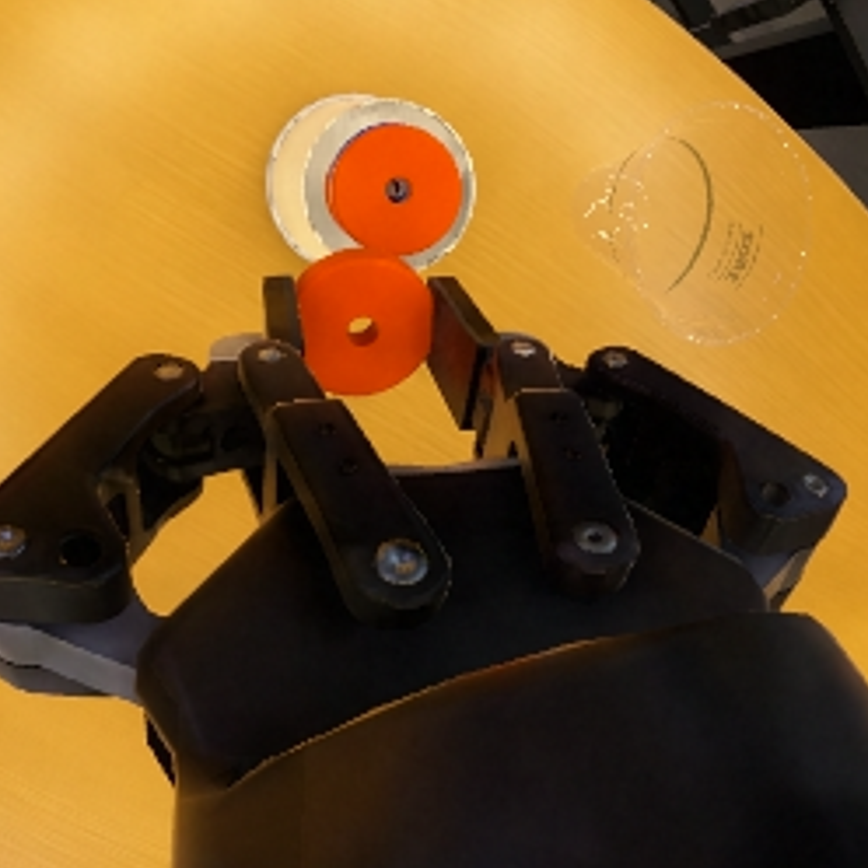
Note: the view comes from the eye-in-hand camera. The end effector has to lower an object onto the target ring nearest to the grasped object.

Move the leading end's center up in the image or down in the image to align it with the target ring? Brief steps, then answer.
Leading end at (356, 315), target ring at (398, 190)
Gap along the axis ≈ 20.6 mm
Pushed straight on, it lands at (349, 301)
Its miss has a component of 111.1 px down in the image
Scale that way ≈ 3.57 px/mm
Offset = 111.1 / 3.57 = 31.1 mm
=> up
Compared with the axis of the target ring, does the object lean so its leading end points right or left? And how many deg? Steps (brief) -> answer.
Leading end at (356, 315)
10 mm back along its center line: (363, 332)
If it were straight, that would be at (360, 323)
The difference has a component of 3.1 px right
At about 4.16 px/mm, that's 3.1 / 4.16 = 0.7 mm
Its back end leans asin(0.7 / 10) = 4° that way, so its leading end points left
=> left, 4°
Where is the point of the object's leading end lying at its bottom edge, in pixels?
(351, 380)
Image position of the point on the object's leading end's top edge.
(360, 245)
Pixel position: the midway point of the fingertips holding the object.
(356, 308)
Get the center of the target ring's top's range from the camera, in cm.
19.4 cm
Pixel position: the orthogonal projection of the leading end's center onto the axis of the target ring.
(412, 192)
